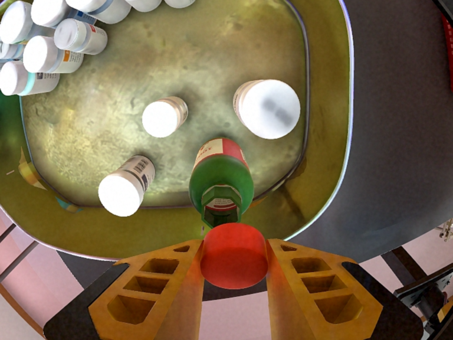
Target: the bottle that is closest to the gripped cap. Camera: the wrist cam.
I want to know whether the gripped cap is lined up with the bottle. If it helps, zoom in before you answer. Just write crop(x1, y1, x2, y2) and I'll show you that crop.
crop(180, 180, 300, 300)
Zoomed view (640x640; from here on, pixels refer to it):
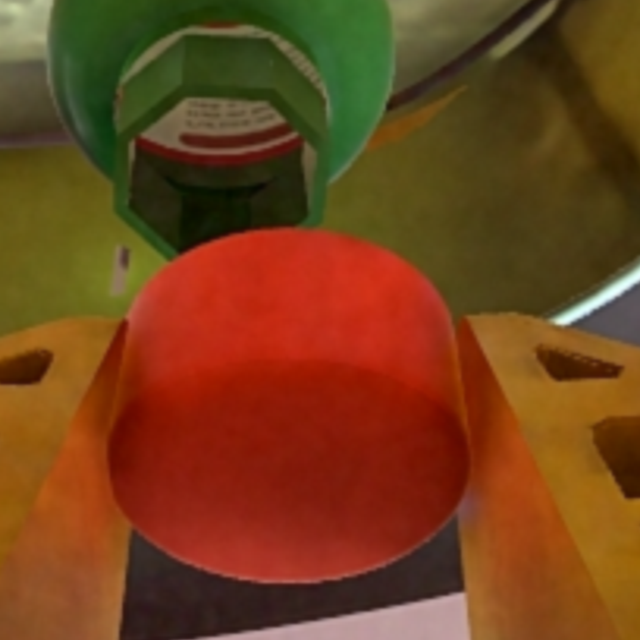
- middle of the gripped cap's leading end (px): (288, 350)
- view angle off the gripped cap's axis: 45°
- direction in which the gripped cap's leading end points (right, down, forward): [0.03, -0.44, 0.90]
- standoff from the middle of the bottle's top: 21.8 mm
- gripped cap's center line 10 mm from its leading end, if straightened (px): (296, 434)
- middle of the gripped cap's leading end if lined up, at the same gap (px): (223, 324)
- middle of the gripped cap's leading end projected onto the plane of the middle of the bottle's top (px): (275, 206)
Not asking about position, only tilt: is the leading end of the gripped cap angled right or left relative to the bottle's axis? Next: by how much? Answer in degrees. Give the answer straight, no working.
right, 4°
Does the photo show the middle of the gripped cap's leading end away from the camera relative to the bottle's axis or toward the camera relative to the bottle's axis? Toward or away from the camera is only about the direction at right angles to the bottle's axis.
away
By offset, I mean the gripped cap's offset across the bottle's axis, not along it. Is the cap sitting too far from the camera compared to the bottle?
Yes
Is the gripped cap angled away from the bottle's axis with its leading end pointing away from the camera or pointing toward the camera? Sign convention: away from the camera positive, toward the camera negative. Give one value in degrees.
-5
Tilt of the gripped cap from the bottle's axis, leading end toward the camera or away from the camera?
toward
